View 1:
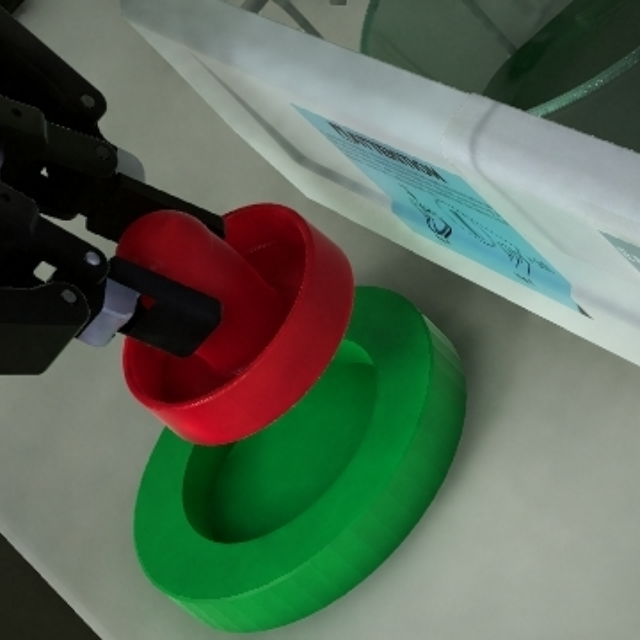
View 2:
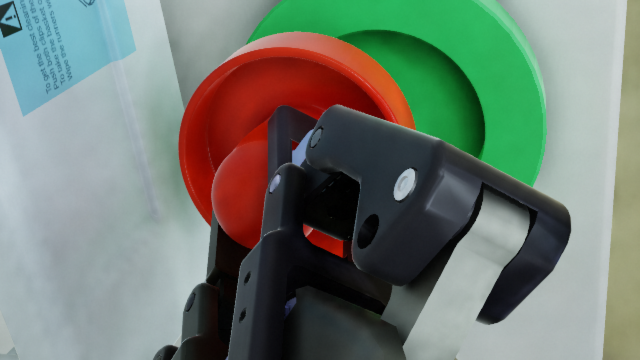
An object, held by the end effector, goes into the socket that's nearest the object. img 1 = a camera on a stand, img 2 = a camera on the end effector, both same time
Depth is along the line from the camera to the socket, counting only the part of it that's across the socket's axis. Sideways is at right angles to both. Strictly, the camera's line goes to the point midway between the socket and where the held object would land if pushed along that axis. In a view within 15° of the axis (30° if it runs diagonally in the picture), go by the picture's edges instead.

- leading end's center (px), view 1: (258, 340)
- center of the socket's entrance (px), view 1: (277, 438)
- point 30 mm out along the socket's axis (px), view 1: (217, 383)
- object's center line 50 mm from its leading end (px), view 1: (150, 249)
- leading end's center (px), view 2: (305, 143)
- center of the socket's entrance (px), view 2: (379, 131)
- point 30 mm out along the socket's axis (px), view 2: (362, 165)
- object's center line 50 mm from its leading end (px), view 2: (260, 206)
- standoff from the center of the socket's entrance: 35 mm
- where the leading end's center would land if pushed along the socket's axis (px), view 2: (331, 106)
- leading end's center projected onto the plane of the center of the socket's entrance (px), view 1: (329, 406)
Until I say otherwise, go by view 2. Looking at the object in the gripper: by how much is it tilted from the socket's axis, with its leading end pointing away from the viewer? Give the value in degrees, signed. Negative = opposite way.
4.0
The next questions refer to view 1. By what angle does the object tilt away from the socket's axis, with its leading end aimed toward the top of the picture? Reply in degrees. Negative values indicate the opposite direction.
2.2
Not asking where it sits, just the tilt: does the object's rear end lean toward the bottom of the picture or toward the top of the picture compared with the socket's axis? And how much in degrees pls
down, 2.2°
